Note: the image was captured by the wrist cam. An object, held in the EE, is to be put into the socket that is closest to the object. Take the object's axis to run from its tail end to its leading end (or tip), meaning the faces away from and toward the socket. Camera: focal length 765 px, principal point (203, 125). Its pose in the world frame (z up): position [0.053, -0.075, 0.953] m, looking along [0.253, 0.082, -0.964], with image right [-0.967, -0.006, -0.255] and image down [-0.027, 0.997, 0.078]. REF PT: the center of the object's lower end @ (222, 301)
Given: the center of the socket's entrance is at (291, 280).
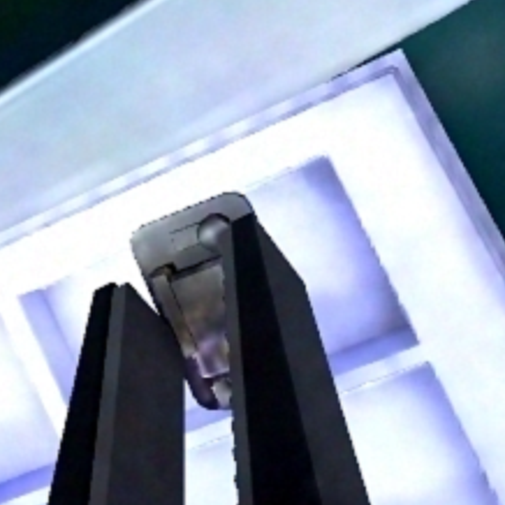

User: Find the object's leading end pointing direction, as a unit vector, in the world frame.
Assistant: [0.02, -0.02, -1.00]
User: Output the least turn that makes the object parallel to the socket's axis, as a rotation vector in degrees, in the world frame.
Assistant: [1, 1, 0]
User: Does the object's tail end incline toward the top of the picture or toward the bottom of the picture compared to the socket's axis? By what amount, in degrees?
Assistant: Down, 1 deg
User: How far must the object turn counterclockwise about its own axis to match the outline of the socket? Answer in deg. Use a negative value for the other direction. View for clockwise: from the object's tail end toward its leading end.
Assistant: 4
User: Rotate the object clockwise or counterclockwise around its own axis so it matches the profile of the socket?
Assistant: Counterclockwise
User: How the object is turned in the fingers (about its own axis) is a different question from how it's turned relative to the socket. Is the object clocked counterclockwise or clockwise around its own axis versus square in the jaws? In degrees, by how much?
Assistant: Clockwise, 5 deg
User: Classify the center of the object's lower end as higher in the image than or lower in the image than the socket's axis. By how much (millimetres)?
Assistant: Higher, 11 mm
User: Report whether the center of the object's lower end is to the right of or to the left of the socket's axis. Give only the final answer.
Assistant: Left
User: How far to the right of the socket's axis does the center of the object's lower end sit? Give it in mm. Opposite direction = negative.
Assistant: -6
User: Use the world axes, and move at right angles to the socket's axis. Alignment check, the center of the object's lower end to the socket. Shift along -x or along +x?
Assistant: -x
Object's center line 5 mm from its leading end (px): (216, 309)
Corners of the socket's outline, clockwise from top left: (170, 222), (325, 149), (421, 343), (258, 405)
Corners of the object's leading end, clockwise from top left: (125, 231), (243, 184), (323, 374), (202, 412)
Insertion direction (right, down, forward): [0.25, -0.08, 0.96]
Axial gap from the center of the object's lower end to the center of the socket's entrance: 56 mm
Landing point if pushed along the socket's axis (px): (270, 238)
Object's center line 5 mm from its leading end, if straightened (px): (216, 309)
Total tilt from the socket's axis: 2 deg
